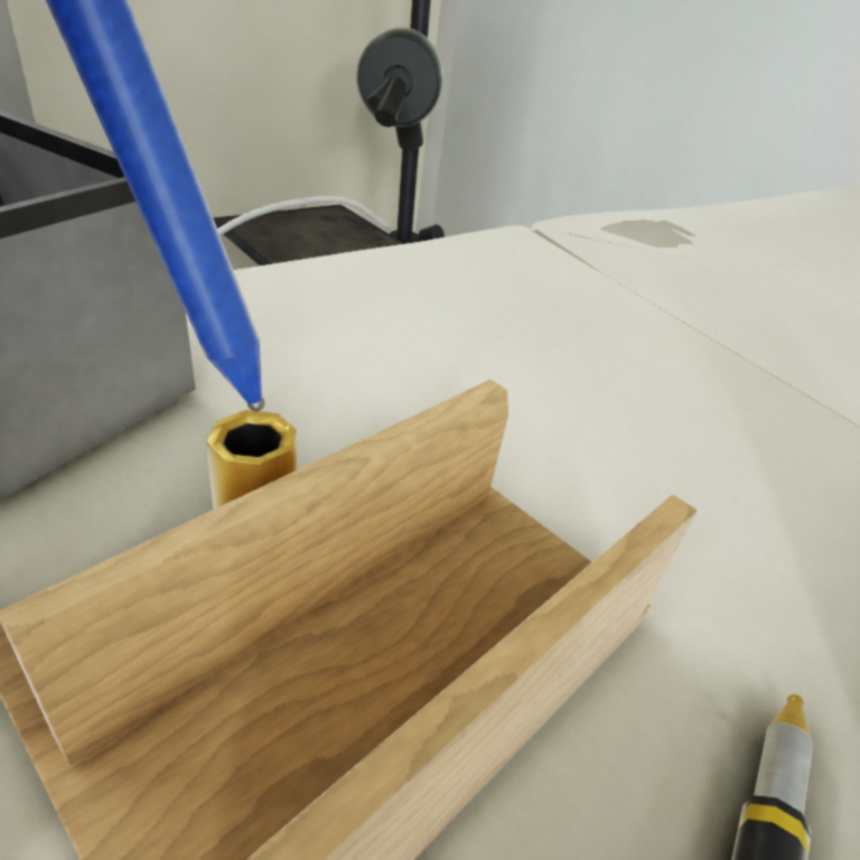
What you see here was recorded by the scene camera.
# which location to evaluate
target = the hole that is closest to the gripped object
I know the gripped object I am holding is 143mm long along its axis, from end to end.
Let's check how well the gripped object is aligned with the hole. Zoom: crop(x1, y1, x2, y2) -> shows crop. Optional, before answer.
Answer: crop(120, 270, 380, 530)
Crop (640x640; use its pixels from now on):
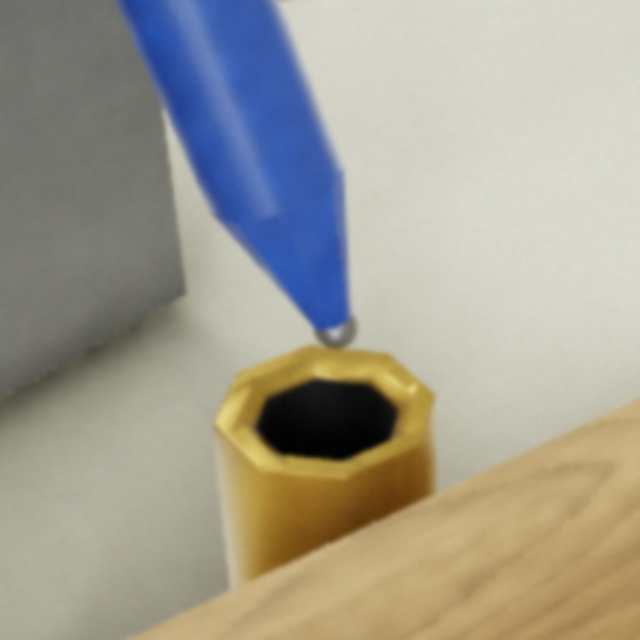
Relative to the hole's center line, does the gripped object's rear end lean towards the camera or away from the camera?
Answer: Away
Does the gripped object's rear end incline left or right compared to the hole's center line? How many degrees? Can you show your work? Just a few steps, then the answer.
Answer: Bottom at (343, 345)
20 mm back along its center line: (253, 131)
If it were straight, that would be at (332, 135)
The difference has a component of 79.0 px left
At about 13.56 px/mm, that's 79.0 / 13.56 = 5.8 mm
Its rear end leans asin(5.8 / 20) = 17° that way, so its bottom points right
Answer: 17 deg left
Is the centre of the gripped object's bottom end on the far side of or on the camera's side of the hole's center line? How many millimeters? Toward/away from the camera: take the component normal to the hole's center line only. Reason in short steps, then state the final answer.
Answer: Bottom at (343, 345), hole at (327, 407)
Gap along the axis ≈ 3.9 mm
Pushed straight in, it lands at (345, 382)
Its miss has a component of 23.9 px away from the camera
Scale that way ≈ 7.35 px/mm
Offset = 23.9 / 7.35 = 3.3 mm
Answer: 3.3 mm to the far side
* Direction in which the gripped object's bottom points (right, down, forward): [0.20, 0.81, 0.55]
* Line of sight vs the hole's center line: 51 deg
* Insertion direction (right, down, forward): [-0.12, 0.78, 0.61]
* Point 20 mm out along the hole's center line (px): (314, 203)
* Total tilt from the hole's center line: 19 deg
